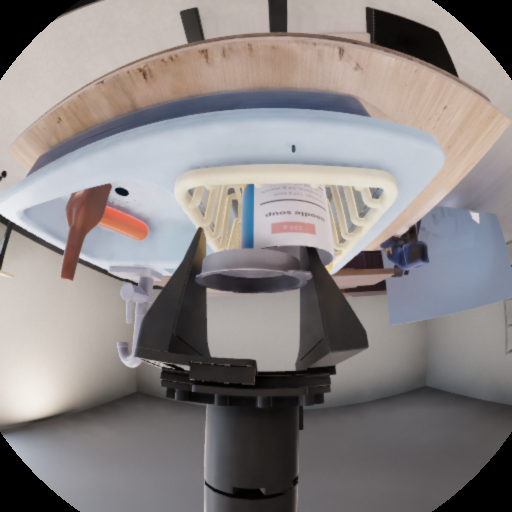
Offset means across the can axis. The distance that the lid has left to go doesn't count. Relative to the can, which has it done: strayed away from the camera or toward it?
toward
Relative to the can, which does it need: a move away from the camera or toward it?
away
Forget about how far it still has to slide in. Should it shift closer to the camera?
No
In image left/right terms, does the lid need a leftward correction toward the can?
No
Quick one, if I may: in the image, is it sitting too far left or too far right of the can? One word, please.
left
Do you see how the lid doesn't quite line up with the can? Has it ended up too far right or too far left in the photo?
It's ended up too far left.
